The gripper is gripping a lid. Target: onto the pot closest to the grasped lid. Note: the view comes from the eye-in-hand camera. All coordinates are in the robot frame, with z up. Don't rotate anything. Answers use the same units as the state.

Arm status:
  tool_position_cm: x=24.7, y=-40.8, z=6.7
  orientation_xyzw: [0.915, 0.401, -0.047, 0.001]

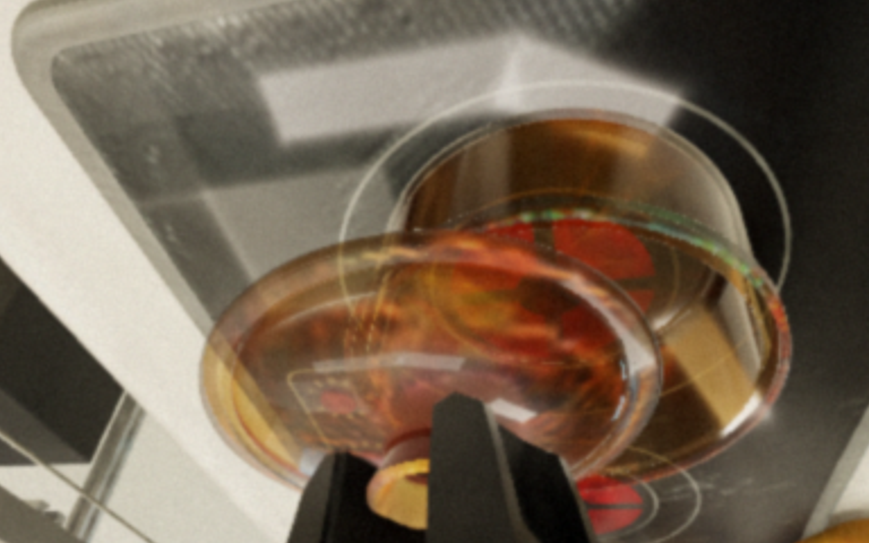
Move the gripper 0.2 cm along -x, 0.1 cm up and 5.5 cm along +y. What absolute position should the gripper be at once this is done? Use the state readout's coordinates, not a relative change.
x=24.5, y=-35.3, z=6.8
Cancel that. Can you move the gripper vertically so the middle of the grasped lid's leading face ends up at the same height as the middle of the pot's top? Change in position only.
x=0.0, y=0.0, z=-1.5
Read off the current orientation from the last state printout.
[0.915, 0.401, -0.047, 0.001]
